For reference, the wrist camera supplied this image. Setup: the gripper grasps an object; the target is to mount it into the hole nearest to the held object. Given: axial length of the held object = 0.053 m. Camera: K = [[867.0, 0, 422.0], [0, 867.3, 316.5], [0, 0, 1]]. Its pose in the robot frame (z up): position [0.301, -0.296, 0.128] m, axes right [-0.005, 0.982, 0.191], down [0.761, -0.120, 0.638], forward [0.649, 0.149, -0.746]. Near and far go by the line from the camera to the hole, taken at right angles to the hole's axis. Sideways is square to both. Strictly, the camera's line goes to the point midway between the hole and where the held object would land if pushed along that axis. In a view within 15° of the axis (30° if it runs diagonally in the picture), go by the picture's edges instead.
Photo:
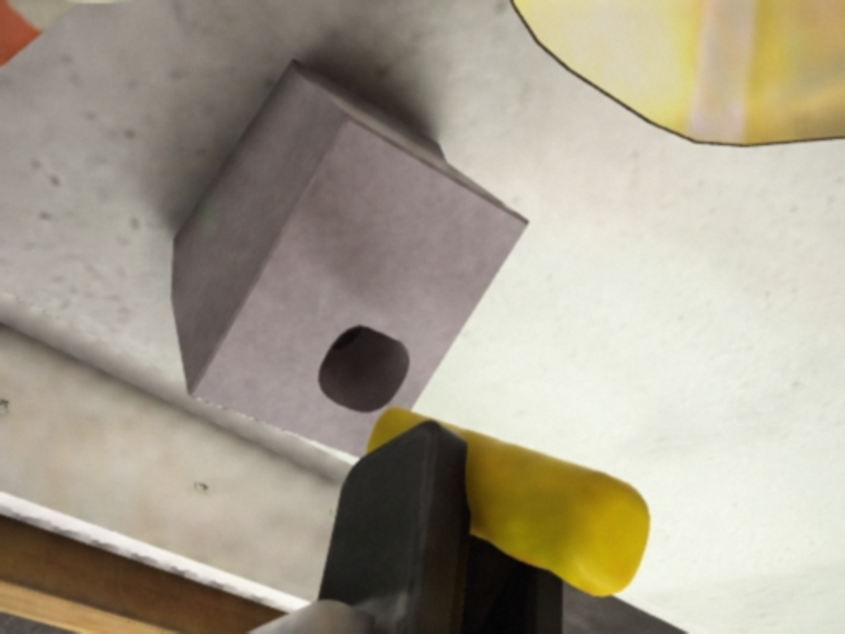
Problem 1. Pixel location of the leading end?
(394, 446)
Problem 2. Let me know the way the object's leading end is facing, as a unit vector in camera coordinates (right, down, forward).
[-0.49, -0.06, 0.87]
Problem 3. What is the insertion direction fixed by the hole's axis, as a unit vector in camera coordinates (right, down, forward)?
[-0.32, -0.40, 0.86]
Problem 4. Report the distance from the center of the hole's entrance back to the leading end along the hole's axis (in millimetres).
22 mm
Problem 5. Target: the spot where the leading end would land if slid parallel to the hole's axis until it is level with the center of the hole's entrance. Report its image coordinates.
(358, 382)
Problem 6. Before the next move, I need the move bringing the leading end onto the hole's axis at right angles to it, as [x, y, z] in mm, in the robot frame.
[-2.2, 1.4, -0.8]
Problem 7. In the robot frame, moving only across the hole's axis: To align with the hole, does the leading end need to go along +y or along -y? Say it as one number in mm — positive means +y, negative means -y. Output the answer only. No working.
1
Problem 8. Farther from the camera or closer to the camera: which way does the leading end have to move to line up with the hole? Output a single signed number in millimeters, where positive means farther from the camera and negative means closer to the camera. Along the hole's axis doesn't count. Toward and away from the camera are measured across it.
-2
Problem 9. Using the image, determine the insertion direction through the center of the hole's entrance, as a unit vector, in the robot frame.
[0.26, -0.14, -0.96]
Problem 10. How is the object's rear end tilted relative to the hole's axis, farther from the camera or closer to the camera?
Closer
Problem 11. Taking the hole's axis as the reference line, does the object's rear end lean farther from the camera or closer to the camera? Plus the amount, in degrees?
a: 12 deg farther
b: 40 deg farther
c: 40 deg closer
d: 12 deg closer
d
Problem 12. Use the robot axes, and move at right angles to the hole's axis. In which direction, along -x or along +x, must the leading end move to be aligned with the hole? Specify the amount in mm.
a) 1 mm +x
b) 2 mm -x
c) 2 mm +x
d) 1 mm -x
b
